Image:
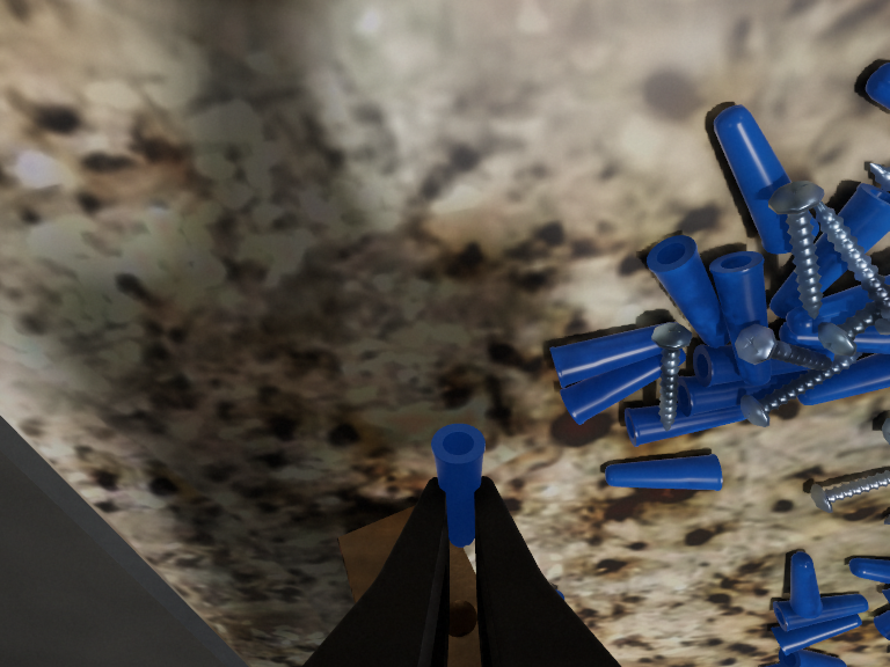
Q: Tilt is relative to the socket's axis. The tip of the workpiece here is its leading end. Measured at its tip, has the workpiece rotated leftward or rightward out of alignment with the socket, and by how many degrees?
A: Leftward, 5.2°
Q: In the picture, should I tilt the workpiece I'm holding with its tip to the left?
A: No
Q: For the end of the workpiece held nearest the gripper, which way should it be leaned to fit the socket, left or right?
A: left
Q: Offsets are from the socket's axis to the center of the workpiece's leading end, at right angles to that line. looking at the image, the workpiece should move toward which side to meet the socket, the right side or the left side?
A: the left side
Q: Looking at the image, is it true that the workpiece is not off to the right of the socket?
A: No
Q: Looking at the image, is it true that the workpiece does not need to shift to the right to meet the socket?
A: Yes
